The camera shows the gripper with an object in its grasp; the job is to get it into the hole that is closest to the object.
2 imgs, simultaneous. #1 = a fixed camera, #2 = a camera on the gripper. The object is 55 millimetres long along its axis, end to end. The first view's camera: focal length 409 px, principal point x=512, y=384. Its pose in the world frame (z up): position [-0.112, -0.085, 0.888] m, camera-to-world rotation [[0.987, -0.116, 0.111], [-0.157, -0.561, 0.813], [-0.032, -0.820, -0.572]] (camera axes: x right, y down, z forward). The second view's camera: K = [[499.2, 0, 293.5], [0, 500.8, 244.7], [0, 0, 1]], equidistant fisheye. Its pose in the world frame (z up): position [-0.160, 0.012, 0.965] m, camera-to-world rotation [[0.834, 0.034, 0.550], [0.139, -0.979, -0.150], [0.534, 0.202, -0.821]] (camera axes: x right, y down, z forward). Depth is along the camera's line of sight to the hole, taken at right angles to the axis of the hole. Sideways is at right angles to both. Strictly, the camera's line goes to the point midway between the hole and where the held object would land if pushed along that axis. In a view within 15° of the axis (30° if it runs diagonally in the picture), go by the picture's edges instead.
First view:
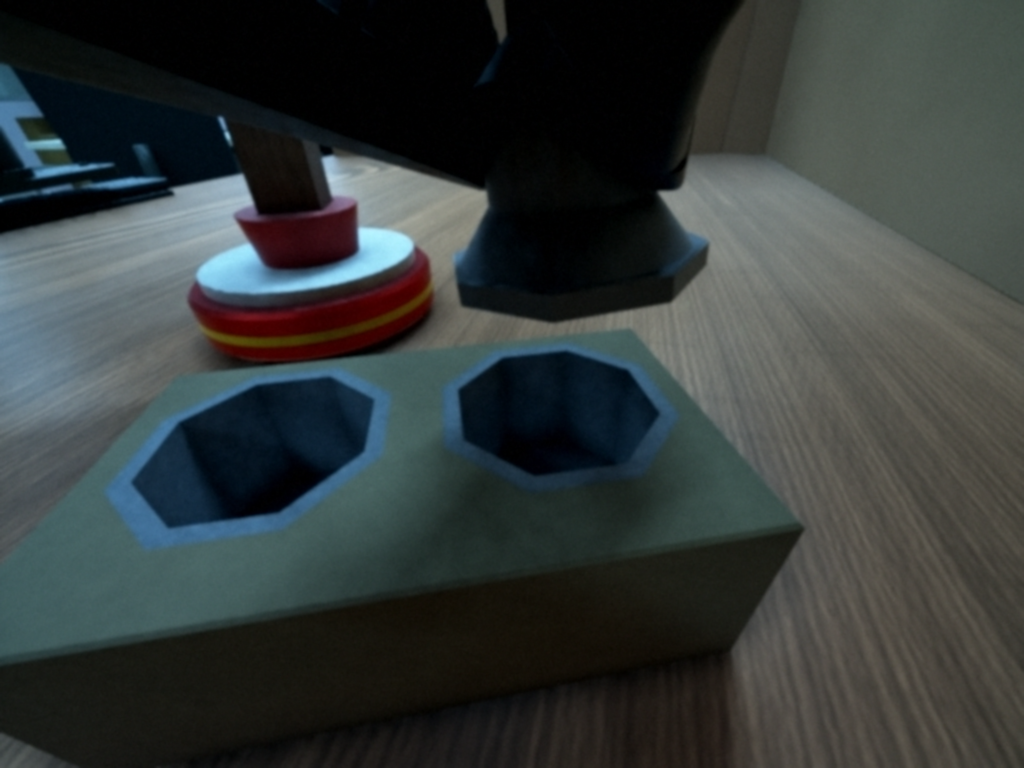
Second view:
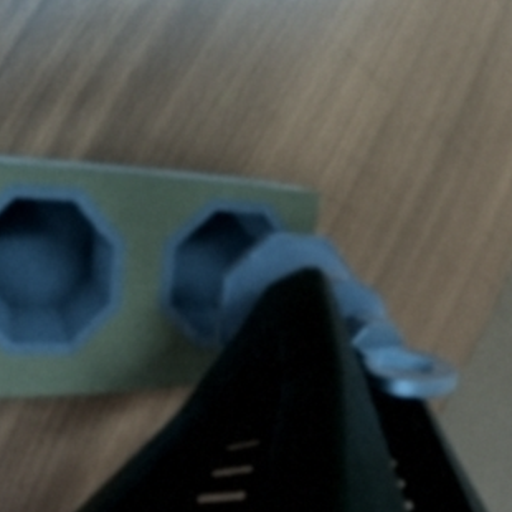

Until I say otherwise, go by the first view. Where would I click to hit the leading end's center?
x=571, y=272

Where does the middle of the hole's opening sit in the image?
x=553, y=400

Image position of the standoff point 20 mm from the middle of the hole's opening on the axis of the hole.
x=556, y=309

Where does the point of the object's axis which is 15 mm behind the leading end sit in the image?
x=567, y=168

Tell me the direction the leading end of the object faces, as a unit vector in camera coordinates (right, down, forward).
[0.12, 0.84, 0.53]

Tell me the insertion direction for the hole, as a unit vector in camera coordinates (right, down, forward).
[0.03, 0.82, 0.57]

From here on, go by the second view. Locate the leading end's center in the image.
x=285, y=307

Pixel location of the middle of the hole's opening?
x=232, y=276

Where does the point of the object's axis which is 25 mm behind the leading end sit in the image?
x=340, y=337

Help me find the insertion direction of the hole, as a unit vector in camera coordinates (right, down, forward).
[-0.53, -0.20, 0.82]

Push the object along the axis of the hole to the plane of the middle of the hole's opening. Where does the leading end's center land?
x=238, y=279

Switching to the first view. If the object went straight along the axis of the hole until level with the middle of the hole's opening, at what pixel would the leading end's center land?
x=564, y=403

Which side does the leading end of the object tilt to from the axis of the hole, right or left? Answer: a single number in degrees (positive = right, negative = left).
5

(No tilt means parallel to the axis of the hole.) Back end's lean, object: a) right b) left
b

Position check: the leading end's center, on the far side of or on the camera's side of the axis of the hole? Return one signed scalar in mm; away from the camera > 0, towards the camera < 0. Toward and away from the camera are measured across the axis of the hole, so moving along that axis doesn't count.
-0.6

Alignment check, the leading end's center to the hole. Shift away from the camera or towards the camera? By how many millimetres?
0.6 mm away

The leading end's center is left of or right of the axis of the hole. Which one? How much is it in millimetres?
2.2 mm right

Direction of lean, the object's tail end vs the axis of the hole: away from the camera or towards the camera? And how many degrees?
2 degrees away

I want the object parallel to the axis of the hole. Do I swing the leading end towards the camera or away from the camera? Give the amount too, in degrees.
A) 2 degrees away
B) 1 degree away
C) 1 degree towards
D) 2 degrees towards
A
